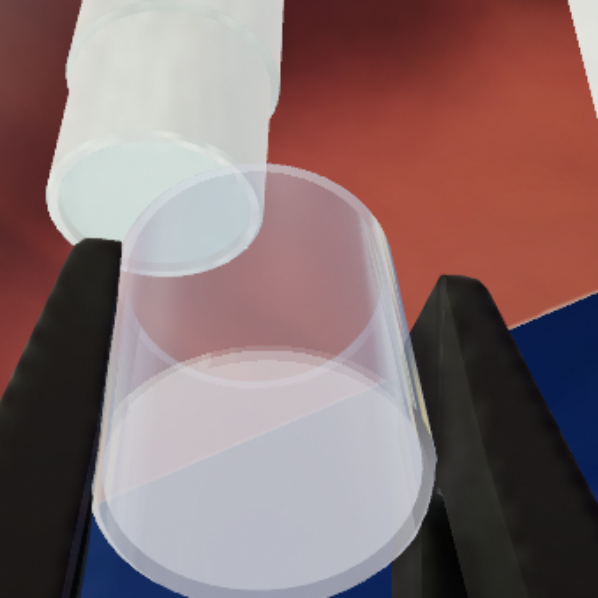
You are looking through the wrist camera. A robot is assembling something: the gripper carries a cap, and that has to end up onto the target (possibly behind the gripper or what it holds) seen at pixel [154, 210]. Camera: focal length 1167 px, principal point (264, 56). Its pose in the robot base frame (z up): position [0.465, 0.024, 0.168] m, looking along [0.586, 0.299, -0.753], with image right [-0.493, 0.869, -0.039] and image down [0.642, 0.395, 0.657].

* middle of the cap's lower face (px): (255, 281)
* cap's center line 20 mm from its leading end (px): (261, 442)
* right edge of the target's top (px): (263, 221)
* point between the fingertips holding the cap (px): (271, 289)
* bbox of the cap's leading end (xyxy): [116, 161, 393, 389]
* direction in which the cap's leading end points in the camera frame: [-0.03, -0.43, 0.90]
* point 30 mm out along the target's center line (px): (115, 482)
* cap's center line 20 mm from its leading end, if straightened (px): (243, 488)
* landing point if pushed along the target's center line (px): (261, 172)
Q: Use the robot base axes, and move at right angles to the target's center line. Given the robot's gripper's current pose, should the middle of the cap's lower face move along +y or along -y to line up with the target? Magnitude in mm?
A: -y, 6.5 mm
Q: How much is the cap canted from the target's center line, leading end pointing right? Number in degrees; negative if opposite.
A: -2
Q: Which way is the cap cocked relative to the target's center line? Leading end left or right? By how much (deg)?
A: left, 2°
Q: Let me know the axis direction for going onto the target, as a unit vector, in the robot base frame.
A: [0.00, 0.00, -1.00]
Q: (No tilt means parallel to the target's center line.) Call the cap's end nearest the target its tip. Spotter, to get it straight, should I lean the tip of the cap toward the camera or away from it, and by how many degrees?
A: Toward the camera, 16°
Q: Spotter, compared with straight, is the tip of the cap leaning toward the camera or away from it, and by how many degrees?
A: Away from the camera, 16°
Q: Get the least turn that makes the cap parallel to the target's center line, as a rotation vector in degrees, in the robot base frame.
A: [-4, 16, 0]
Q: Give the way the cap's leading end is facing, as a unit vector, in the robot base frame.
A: [0.27, 0.07, -0.96]
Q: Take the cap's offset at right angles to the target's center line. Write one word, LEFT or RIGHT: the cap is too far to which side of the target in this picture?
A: RIGHT
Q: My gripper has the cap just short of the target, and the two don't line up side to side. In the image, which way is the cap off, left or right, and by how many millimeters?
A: Right, 10.3 mm
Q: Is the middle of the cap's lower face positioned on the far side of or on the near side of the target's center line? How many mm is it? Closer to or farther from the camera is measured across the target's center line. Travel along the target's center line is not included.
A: near side, 7.3 mm
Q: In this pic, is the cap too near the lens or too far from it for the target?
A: Too near
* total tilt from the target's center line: 16°
